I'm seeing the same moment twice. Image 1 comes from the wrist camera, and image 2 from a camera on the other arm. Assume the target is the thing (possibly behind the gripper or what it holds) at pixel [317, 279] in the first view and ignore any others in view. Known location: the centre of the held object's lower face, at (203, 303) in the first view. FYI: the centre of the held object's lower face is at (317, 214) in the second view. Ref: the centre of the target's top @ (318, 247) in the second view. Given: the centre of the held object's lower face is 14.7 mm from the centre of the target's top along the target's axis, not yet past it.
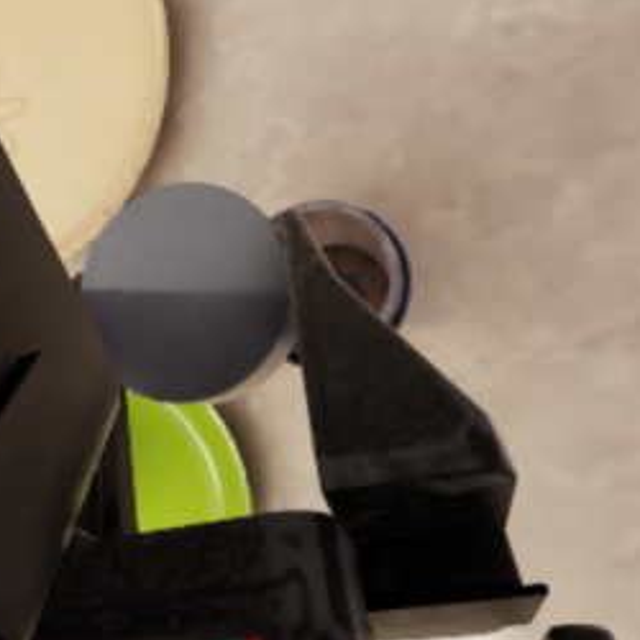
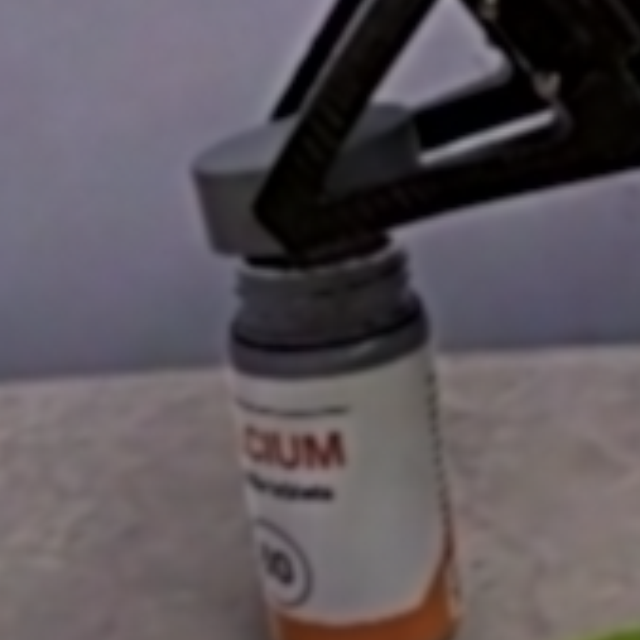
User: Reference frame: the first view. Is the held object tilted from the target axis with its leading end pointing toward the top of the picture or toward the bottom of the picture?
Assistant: Down
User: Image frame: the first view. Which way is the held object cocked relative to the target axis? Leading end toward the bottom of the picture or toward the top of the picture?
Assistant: Down
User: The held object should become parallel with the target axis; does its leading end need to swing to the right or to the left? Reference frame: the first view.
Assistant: Left
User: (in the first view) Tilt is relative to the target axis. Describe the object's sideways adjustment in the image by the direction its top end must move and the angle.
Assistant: Right, 2.1°
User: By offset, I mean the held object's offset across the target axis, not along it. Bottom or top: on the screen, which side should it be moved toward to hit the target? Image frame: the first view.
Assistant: top
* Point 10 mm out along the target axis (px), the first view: (314, 275)
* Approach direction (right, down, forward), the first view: [0.27, 0.00, 0.96]
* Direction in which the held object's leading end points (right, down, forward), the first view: [0.30, 0.11, 0.95]
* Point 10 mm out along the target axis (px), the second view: (313, 206)
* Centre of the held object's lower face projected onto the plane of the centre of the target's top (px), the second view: (325, 279)
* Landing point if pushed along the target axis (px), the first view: (218, 305)
